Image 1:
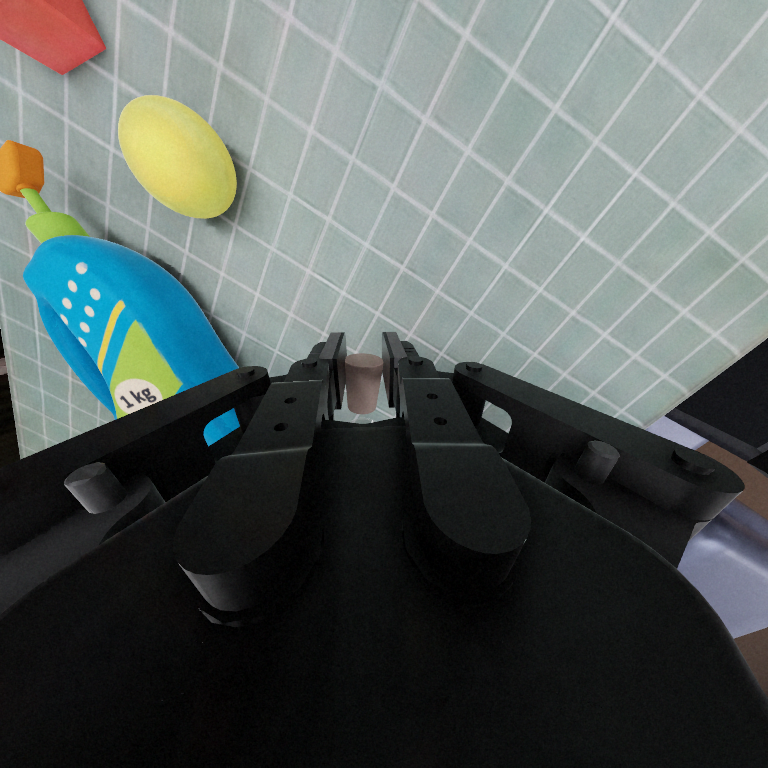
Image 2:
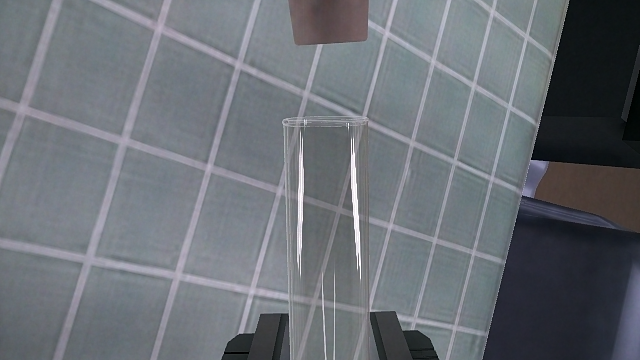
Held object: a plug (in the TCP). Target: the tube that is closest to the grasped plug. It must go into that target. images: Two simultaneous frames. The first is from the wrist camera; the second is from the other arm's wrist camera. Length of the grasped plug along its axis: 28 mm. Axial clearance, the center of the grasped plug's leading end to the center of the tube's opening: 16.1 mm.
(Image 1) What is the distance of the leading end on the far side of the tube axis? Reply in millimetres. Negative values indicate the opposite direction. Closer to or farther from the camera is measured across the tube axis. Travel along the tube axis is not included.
-5.4
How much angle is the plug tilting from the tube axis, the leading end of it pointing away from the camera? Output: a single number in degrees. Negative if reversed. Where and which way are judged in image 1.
1
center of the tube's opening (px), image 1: (365, 426)
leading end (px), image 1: (361, 407)
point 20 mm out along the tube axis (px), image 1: (369, 396)
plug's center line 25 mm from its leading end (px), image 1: (363, 364)
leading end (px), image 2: (331, 43)
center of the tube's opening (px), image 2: (325, 118)
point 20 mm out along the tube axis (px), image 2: (323, 27)
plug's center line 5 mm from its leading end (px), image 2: (329, 19)
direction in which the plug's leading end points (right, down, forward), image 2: [0.06, 0.97, 0.22]
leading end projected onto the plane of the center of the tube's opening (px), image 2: (332, 119)
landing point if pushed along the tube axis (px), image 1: (358, 431)
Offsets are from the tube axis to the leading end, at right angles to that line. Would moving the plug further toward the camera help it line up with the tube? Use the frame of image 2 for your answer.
No
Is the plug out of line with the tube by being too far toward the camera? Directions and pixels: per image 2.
Yes
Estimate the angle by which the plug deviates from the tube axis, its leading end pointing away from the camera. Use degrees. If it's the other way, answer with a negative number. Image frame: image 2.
4
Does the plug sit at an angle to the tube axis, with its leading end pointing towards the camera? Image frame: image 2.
no
